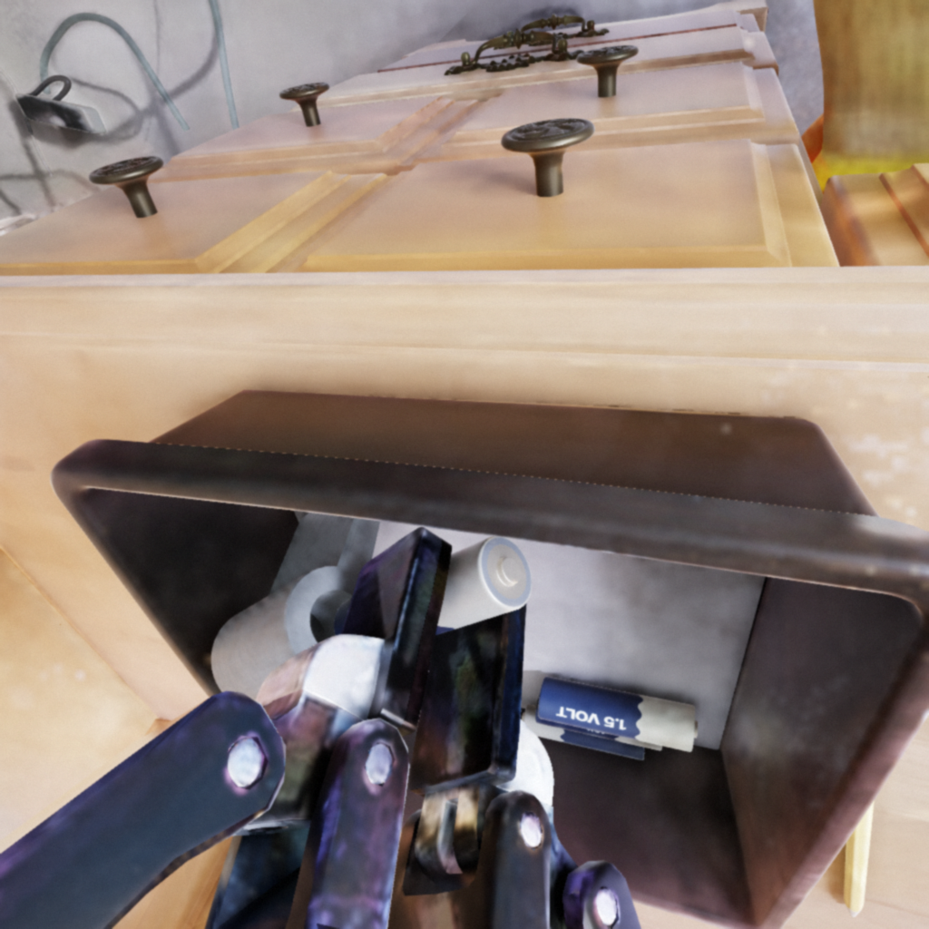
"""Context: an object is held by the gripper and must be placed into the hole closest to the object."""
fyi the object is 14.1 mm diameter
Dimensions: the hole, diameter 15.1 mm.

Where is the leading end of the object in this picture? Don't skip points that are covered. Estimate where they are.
[358, 627]

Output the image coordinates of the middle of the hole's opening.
[339, 621]

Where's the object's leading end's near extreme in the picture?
[334, 638]

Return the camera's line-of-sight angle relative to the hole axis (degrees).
34°

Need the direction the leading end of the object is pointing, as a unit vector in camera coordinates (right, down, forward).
[-0.67, 0.38, 0.64]

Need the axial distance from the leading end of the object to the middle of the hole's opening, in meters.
0.001 m

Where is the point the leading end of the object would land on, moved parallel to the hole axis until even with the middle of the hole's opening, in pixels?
[356, 628]

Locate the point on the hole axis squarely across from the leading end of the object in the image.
[341, 620]

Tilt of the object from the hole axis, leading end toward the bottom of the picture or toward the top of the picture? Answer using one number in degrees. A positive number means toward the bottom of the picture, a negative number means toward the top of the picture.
-1

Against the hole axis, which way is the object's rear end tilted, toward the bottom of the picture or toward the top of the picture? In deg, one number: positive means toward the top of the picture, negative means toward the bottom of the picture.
-1

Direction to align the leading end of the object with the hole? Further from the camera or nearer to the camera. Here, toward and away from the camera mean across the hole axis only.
nearer

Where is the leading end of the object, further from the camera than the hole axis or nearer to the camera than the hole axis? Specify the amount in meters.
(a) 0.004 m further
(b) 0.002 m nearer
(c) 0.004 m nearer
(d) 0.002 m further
a

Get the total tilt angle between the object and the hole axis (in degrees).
1°
